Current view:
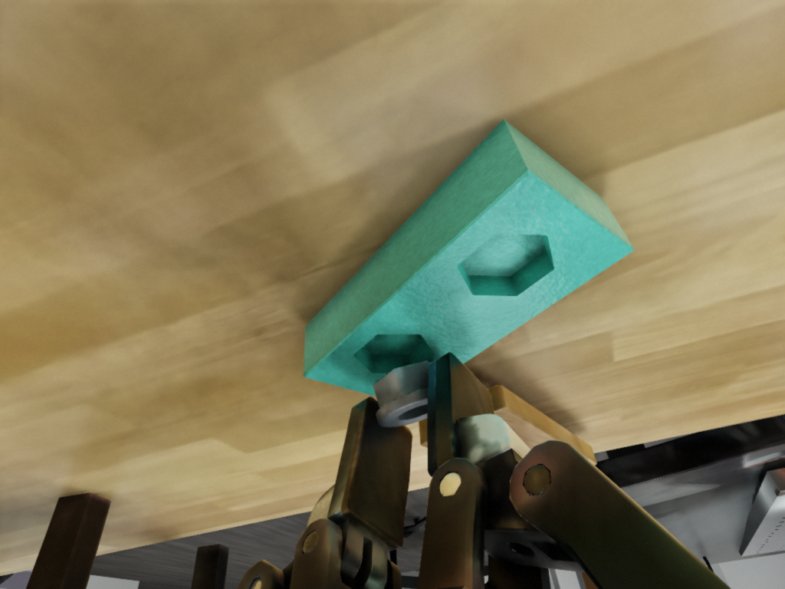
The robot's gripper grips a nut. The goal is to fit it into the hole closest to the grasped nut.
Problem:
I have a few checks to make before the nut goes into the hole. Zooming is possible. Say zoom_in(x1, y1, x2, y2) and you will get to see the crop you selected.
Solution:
zoom_in(330, 300, 490, 460)
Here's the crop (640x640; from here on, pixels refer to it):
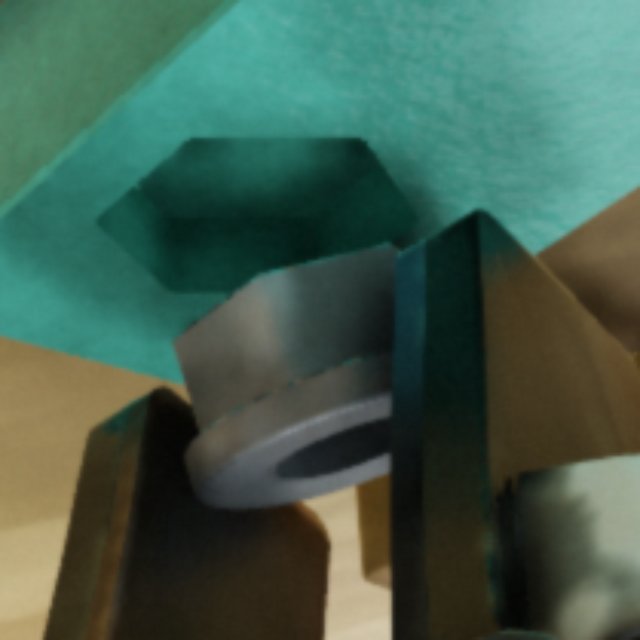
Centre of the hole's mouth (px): (259, 220)
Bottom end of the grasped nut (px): (302, 304)
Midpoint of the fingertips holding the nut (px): (360, 389)
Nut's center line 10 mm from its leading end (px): (344, 427)
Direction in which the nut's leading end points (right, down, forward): [-0.30, -0.83, 0.48]
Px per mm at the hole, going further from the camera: 7.0
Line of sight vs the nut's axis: 72°
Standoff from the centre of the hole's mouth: 4.4 mm
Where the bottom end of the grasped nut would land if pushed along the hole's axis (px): (296, 255)

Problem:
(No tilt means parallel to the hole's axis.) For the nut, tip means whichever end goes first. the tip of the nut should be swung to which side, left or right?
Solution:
right

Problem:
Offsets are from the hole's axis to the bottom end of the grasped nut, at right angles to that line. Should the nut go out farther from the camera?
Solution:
No

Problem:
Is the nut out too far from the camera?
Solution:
Yes

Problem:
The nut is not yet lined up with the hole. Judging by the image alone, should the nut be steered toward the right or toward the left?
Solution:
Toward the left

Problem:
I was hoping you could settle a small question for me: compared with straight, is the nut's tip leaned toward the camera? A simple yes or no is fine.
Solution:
Yes

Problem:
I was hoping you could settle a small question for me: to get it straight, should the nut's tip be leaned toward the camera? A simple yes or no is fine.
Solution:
No
